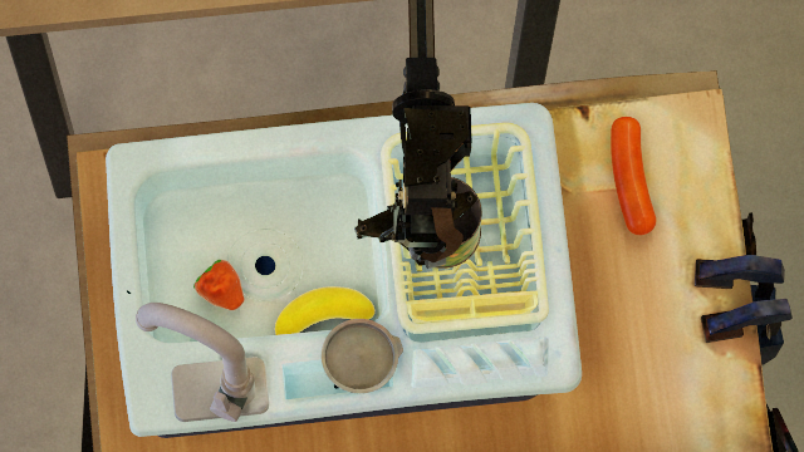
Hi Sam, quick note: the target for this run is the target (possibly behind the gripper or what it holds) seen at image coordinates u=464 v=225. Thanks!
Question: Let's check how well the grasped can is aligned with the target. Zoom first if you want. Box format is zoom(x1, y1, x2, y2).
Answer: zoom(230, 12, 670, 452)
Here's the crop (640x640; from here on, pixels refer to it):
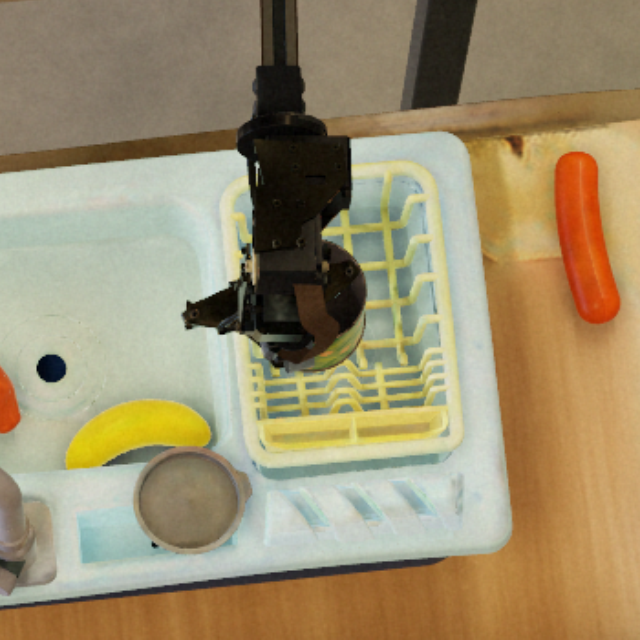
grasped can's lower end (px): (309, 318)
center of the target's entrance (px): (341, 310)
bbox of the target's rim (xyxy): [229, 168, 454, 455]
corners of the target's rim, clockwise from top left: (229, 186), (423, 168), (454, 436), (258, 455)
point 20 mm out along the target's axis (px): (342, 300)
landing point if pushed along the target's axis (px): (307, 334)

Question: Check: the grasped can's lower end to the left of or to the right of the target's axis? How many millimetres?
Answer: 18.3 mm left

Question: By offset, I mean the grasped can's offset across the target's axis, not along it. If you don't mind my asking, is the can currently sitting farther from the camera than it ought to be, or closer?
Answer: closer

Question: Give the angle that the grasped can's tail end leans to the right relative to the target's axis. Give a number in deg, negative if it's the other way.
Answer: 0
